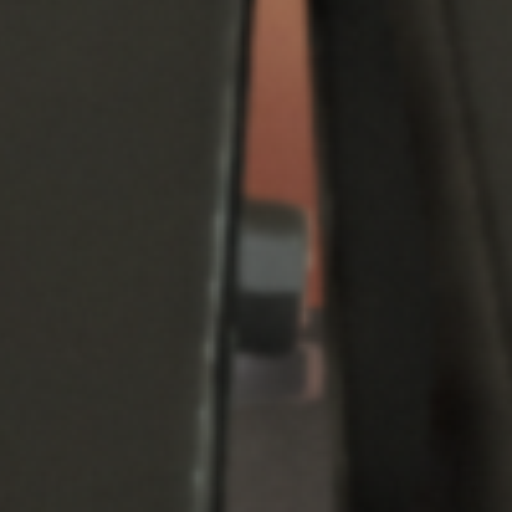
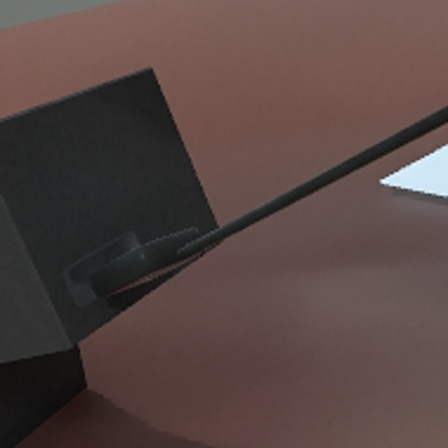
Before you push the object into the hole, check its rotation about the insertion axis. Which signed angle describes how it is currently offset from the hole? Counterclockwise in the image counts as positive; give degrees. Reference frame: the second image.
-9°

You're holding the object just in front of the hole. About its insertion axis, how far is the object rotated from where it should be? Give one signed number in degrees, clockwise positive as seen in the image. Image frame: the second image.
+9°

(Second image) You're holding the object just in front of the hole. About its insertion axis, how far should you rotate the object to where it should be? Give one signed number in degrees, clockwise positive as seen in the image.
-9°

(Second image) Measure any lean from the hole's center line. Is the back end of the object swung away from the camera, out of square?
No

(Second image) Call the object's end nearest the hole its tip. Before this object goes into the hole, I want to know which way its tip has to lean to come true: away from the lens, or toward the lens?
Toward the lens

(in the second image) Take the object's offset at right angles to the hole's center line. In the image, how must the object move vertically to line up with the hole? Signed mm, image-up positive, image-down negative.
+1.6 mm

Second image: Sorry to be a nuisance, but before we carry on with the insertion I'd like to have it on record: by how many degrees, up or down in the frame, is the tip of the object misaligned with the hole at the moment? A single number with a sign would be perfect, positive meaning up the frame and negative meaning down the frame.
-9°

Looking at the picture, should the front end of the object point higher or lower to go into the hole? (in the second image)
higher

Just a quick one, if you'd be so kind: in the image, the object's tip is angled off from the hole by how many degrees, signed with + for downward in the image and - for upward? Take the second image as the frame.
+9°
